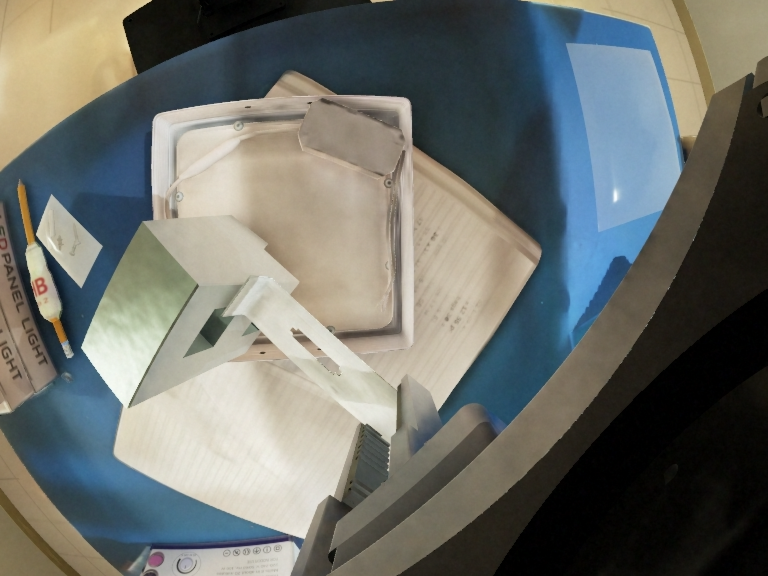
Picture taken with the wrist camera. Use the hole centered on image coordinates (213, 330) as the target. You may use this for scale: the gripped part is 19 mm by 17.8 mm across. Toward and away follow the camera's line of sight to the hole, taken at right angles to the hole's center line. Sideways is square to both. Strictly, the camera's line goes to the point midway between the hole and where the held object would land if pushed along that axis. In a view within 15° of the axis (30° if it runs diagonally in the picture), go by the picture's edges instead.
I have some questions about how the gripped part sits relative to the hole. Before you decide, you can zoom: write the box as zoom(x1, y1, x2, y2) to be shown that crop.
zoom(120, 200, 430, 510)
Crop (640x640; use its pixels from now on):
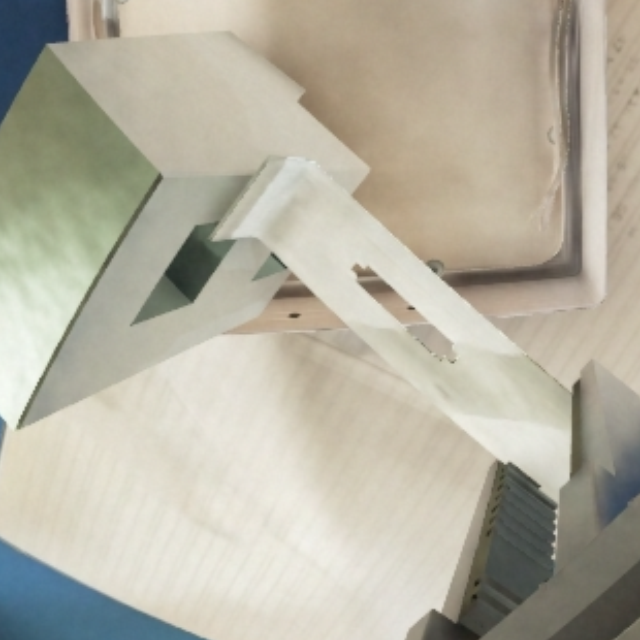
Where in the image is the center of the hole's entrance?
(193, 268)
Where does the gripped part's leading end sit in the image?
(261, 196)
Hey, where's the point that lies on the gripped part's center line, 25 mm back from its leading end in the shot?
(357, 291)
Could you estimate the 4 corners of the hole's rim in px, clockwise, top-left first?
(195, 225), (254, 215), (192, 303), (129, 326)
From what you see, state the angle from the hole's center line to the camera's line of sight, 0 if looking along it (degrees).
72
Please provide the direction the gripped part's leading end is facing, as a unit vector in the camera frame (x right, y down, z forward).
[-0.75, -0.65, 0.07]
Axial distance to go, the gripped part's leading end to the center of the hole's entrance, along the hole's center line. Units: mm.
2.0 mm
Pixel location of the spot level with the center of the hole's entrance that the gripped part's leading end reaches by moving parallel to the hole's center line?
(253, 189)
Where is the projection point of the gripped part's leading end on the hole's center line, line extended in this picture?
(200, 276)
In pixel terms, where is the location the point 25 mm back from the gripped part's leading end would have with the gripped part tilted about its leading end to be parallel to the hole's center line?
(361, 289)
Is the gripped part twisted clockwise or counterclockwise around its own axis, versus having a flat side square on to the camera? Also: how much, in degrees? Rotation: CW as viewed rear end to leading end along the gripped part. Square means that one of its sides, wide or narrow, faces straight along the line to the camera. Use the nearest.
20 deg counterclockwise
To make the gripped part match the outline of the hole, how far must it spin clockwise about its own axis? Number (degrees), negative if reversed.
1
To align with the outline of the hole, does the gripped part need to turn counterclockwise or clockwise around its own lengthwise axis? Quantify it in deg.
1 deg clockwise
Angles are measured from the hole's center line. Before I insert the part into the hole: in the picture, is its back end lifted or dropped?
Dropped
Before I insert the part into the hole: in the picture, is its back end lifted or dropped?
Dropped
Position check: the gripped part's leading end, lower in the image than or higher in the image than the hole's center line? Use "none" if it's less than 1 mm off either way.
higher
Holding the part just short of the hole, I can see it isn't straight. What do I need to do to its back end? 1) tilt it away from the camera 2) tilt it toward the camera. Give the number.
1
